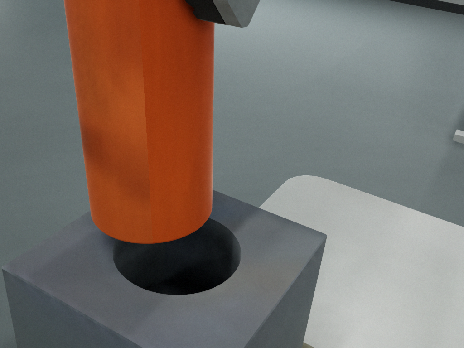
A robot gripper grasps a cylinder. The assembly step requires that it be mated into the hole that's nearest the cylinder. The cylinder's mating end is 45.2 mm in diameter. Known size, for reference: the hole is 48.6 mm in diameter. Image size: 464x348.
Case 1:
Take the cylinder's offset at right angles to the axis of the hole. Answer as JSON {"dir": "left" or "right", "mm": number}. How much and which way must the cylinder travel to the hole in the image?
{"dir": "right", "mm": 10.1}

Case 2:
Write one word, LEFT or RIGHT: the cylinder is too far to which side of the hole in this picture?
LEFT
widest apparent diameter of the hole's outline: 128 px
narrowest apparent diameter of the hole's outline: 82 px

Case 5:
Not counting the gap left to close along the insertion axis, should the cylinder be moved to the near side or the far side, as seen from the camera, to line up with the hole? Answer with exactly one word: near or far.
near

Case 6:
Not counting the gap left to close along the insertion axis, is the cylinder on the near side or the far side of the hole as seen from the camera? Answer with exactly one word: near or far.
far

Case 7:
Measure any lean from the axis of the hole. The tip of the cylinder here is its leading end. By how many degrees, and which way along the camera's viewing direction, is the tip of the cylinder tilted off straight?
2° toward the camera

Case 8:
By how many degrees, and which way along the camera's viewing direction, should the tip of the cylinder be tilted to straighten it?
2° away from the camera

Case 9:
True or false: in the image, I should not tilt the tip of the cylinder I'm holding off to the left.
False

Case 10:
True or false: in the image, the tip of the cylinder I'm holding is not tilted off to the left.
True
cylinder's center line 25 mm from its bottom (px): [149, 149]
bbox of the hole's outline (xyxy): [112, 212, 240, 295]
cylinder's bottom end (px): [152, 208]
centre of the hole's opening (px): [177, 249]
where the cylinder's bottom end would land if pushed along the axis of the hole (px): [152, 239]
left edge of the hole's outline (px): [112, 248]

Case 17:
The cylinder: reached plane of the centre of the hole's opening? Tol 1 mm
no
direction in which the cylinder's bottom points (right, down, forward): [-0.03, 0.87, 0.49]
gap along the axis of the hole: 15.0 mm
